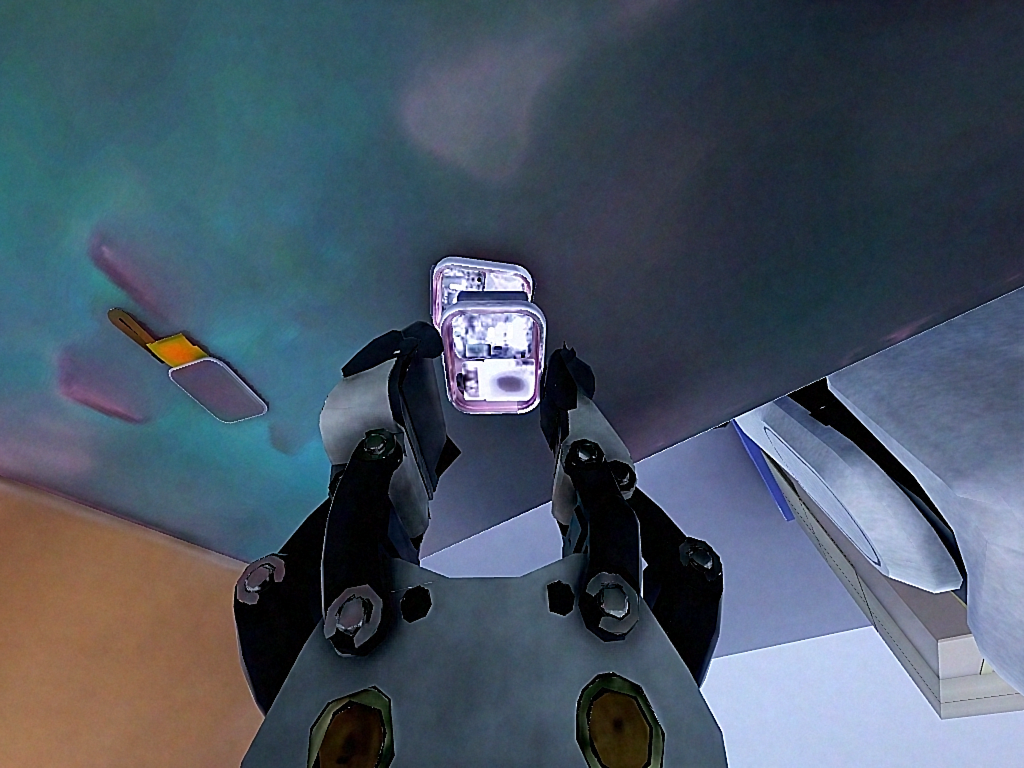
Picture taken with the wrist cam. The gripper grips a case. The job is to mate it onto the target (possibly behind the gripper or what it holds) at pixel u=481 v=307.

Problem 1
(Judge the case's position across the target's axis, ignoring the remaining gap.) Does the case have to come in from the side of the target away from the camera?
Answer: Yes
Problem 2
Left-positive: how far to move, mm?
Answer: 7.2 mm
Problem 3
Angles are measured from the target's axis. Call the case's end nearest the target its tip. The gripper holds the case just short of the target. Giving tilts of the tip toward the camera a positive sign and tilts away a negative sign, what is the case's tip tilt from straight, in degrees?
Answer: -5°
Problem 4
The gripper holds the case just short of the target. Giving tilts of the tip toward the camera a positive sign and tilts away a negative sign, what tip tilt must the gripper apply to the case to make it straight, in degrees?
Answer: +5°
